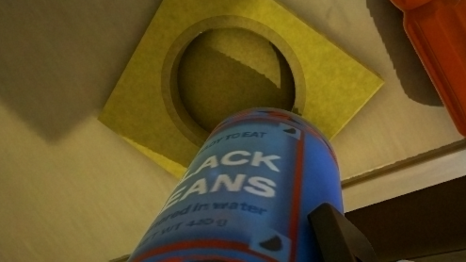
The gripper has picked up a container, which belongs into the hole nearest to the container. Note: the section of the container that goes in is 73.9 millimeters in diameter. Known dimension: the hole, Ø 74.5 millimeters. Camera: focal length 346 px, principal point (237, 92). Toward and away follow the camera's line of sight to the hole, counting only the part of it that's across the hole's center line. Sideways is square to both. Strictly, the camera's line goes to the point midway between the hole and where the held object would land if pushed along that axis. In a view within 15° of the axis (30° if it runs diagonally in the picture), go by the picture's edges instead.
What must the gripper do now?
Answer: Move the container 37.8 mm left and 24.3 mm toward the camera. Then slide it straight in.
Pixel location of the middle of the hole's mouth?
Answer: (230, 91)
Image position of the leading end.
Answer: (268, 170)
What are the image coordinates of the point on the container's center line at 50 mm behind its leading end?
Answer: (252, 235)
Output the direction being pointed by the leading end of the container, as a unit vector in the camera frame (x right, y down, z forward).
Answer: [0.21, -0.32, 0.92]
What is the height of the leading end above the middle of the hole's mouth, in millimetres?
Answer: 20.3 mm
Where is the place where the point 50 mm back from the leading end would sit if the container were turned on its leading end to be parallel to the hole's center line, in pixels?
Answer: (251, 233)
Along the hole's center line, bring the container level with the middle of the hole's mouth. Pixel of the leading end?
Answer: (272, 153)
